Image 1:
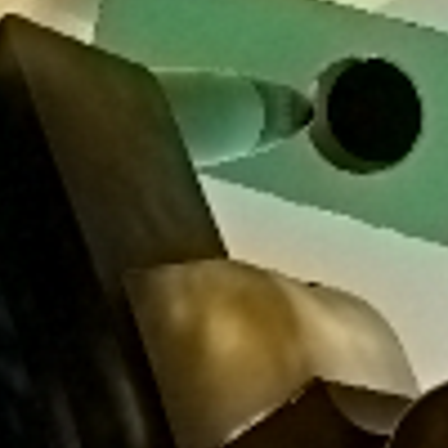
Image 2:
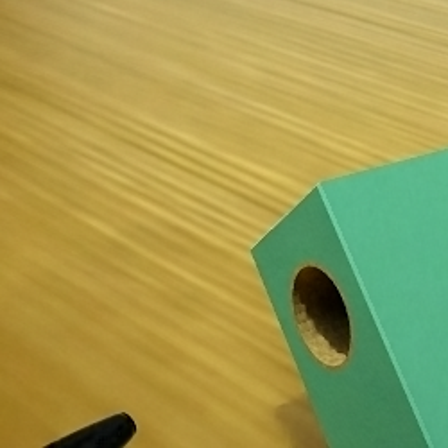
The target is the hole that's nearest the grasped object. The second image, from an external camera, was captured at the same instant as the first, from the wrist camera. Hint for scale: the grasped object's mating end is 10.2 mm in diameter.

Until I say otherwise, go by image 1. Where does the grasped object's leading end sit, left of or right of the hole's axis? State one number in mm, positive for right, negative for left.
-4.6
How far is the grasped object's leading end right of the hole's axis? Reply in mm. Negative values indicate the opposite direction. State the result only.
-4.6
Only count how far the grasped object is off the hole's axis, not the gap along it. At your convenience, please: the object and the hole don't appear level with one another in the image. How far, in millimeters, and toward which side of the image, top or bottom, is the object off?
Toward the top, 1.3 mm
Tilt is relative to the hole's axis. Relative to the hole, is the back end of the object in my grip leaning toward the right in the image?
No
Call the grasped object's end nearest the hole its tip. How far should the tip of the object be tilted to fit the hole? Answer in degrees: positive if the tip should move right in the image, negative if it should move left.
-15°
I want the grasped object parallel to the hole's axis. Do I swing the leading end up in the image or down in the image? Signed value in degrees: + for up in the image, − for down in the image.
0
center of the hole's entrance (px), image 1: (362, 114)
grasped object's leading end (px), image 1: (302, 110)
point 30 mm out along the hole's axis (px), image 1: (343, 120)
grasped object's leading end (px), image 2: (131, 421)
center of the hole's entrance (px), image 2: (320, 316)
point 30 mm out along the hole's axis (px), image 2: (140, 380)
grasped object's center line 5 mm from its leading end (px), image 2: (100, 442)
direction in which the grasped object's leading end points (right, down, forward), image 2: [0.58, -0.35, 0.73]
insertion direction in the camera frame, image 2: [0.75, -0.17, 0.64]
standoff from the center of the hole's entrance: 33.0 mm
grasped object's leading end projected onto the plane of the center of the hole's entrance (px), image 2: (332, 344)
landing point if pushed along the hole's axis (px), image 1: (328, 105)
